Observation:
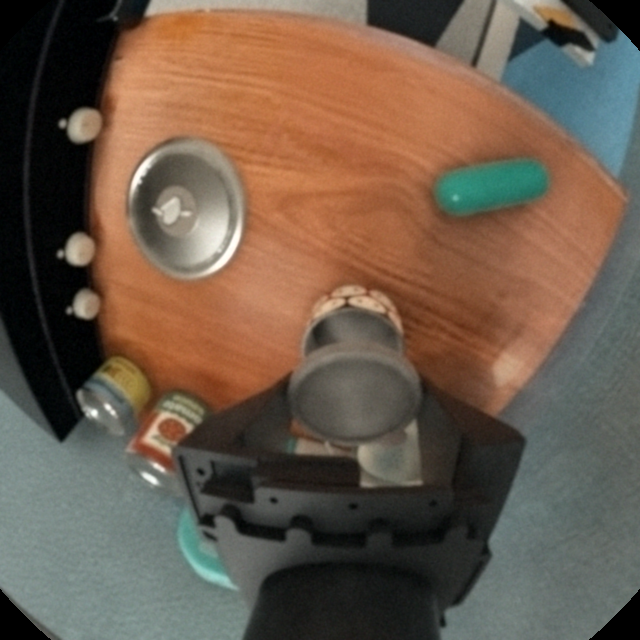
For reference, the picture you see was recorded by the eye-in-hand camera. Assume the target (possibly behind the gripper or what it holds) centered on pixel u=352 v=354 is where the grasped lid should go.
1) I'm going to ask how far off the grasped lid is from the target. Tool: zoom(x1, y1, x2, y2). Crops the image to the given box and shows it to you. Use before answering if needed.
zoom(260, 260, 450, 450)
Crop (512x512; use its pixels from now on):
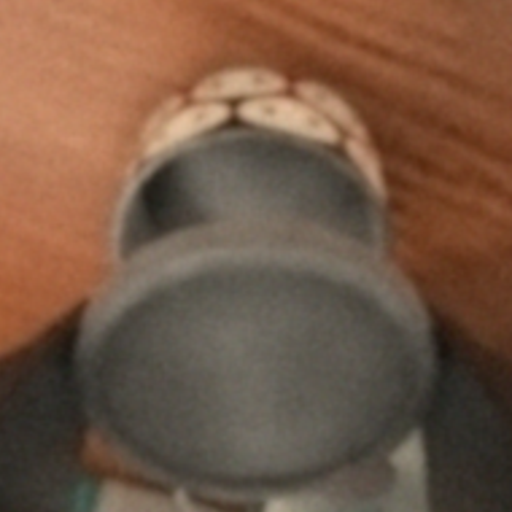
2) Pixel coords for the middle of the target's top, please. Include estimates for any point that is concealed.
[250, 255]
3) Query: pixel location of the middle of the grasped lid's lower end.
[254, 362]
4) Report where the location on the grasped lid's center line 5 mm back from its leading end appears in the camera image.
[254, 381]
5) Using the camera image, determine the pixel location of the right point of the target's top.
[392, 262]
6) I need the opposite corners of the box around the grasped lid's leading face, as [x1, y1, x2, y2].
[79, 216, 430, 469]
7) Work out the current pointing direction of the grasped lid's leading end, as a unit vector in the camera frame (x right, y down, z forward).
[0.09, -0.49, 0.87]
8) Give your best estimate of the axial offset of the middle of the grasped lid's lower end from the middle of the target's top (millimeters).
31.5
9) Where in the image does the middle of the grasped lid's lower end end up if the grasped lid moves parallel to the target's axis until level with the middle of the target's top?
[260, 263]
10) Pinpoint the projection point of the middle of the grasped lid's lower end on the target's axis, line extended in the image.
[242, 353]
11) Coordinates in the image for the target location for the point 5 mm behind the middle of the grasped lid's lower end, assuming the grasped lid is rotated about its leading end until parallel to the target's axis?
[253, 381]
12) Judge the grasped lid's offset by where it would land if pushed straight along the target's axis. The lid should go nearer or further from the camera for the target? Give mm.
Nearer, 2.1 mm.
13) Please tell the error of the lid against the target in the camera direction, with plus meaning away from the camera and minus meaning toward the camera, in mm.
+2.1 mm
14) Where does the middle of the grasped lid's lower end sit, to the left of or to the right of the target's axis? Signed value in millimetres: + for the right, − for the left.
2.4
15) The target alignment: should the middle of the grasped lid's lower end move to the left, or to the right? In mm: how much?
2.4 mm left
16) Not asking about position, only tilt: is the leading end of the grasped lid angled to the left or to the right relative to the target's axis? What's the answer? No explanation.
Left
